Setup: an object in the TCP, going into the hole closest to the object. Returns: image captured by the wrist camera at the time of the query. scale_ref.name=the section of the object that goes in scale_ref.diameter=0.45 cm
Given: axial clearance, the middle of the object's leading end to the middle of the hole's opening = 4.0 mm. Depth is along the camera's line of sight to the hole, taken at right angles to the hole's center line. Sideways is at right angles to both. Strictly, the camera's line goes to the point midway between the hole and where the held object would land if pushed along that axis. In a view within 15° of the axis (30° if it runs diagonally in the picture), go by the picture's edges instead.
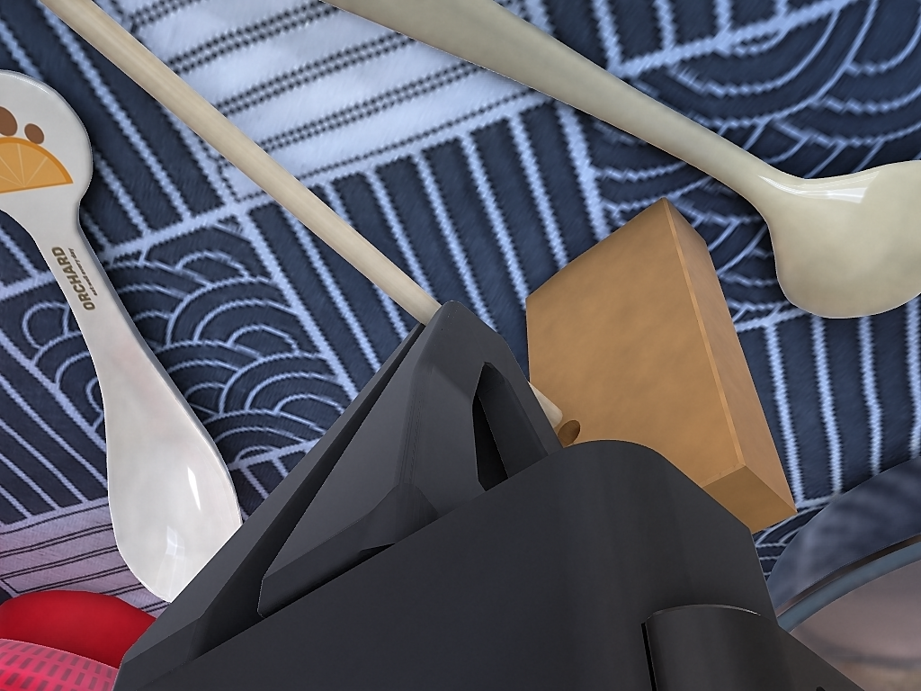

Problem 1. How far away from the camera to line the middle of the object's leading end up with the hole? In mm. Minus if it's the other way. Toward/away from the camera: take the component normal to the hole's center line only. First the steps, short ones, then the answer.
Leading end at (555, 420), hole at (568, 433)
Gap along the axis ≈ 4.0 mm
Pushed straight in, it lands at (569, 431)
Its miss has a component of 0.4 px away from the camera
Scale that way ≈ 3.16 px/mm
Offset = 0.4 / 3.16 = 0.1 mm
=> -0.1
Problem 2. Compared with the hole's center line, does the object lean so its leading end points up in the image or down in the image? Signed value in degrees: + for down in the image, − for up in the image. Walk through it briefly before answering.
Leading end at (555, 420)
50 mm back along its center line: (361, 254)
If it were straight, that would be at (360, 263)
The difference has a component of 7.7 px up in the image
At about 6.08 px/mm, that's 7.7 / 6.08 = 1.3 mm
Its tail end leans asin(1.3 / 50) = 1° that way, so its leading end points down in the image
=> 1
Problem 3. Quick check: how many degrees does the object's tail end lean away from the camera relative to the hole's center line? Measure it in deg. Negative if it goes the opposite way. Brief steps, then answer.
If it were straight, the object would be seen about 54° from end-on
It's seen about 57° from end-on
Its tail end leans 57 - 54 = 3° away from the camera, so its leading end points toward the camera
=> 3
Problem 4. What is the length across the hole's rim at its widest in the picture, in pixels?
31
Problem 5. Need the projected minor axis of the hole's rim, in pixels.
19
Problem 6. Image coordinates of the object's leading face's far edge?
(550, 417)
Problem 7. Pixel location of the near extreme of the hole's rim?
(575, 439)
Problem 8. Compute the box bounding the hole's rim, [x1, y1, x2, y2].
[556, 420, 580, 446]
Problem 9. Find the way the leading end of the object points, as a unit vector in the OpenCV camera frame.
[0.69, 0.59, 0.42]
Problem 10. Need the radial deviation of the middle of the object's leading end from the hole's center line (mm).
0.3
